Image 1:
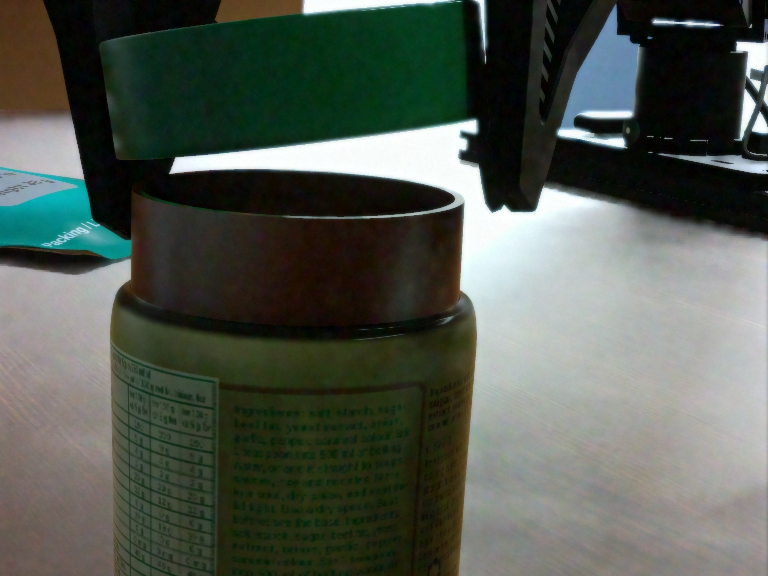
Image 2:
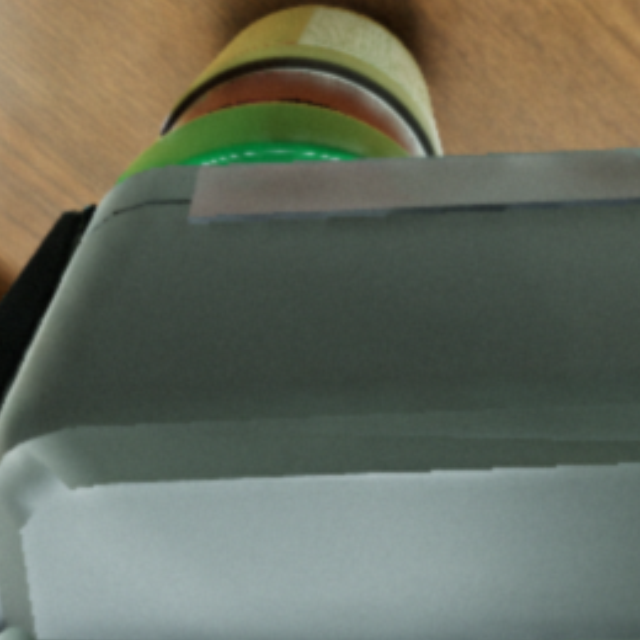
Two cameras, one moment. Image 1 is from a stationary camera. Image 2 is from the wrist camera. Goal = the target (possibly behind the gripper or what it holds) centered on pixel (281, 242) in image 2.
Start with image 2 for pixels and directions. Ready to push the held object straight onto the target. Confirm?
Not yet. Tilt the held object's rear end 9° to the left, pivoting on its leading end. Move the held object 1.2 mm nearer to the camera. Then guide it straight on.
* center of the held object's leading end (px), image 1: (304, 136)
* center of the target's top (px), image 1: (299, 190)
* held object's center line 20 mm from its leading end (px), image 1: (290, 22)
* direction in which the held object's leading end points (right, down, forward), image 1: [0.11, 0.98, 0.15]
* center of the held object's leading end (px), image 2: (273, 273)
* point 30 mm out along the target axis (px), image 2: (256, 332)
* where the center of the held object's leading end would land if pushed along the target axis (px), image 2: (280, 248)
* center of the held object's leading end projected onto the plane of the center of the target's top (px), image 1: (302, 190)
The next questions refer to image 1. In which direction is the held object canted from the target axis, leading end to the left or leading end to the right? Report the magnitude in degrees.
right, 9°
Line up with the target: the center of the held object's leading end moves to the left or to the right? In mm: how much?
left, 0.5 mm
